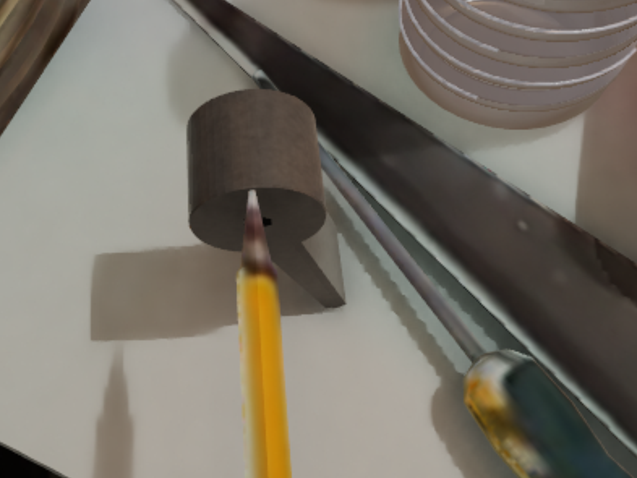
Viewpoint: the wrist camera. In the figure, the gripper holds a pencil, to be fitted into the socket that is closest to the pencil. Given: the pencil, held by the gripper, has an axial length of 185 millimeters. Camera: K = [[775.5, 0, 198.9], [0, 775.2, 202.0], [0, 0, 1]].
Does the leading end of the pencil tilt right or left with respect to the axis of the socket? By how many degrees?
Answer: right, 0.7 degrees
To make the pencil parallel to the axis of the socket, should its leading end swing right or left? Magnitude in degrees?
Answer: left, 0.7 degrees
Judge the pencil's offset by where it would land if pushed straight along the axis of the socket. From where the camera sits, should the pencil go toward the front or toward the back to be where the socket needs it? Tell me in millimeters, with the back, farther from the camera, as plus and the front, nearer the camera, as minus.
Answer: +20.6 mm
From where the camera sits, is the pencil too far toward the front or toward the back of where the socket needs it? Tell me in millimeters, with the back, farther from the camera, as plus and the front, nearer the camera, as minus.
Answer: -20.6 mm
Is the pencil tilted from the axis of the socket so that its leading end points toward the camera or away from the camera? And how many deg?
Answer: toward, 0.1 degrees
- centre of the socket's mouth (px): (257, 222)
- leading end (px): (251, 191)
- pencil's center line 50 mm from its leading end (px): (262, 378)
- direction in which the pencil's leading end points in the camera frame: [-0.02, -0.87, 0.50]
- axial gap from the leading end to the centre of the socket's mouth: 1.8 mm
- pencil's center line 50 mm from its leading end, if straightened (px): (265, 378)
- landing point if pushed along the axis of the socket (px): (251, 185)
